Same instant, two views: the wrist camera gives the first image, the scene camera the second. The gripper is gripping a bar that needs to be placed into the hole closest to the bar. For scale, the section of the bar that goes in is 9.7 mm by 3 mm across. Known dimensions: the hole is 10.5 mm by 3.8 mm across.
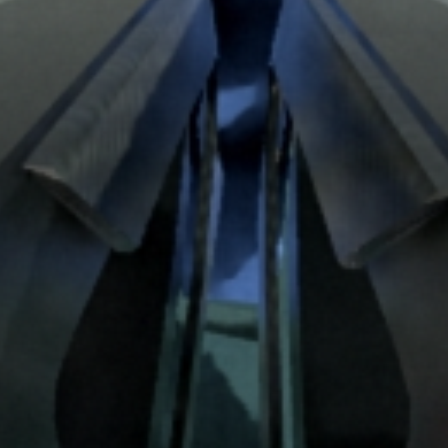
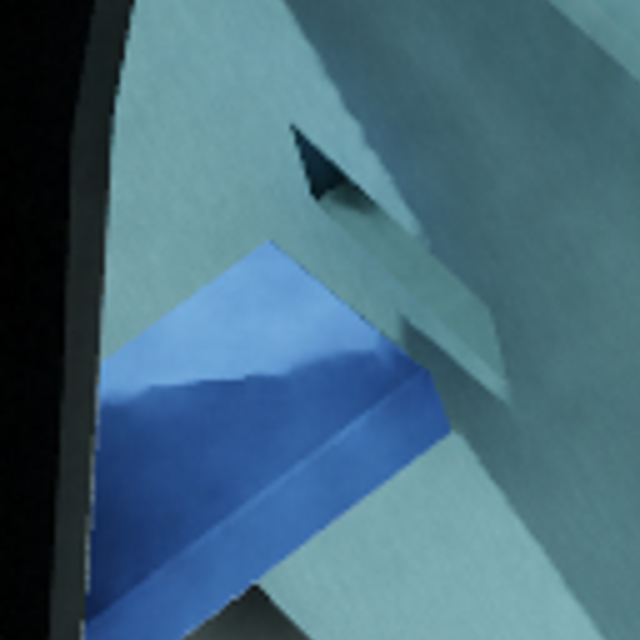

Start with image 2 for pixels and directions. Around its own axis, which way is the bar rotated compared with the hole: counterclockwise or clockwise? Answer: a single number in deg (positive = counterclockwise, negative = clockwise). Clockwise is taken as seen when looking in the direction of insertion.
11
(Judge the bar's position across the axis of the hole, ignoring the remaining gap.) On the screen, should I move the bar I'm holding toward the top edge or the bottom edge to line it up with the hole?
top
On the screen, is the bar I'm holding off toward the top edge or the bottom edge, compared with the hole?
bottom
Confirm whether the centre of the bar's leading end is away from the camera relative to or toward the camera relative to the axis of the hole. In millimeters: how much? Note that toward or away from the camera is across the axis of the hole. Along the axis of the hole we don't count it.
1.9 mm away
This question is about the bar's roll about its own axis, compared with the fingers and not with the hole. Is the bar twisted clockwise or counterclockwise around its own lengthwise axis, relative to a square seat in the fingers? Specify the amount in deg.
0°
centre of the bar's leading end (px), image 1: (229, 291)
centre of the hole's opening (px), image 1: (223, 320)
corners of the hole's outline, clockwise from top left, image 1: (177, 297), (277, 316), (270, 344), (168, 324)
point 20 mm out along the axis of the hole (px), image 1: (233, 170)
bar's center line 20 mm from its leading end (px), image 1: (238, 138)
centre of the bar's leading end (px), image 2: (362, 333)
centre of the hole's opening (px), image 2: (398, 252)
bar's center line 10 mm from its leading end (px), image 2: (126, 508)
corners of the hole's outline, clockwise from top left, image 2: (289, 120), (490, 309), (508, 385), (312, 199)
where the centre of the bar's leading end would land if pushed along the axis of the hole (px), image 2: (410, 297)
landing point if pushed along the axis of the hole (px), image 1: (228, 304)
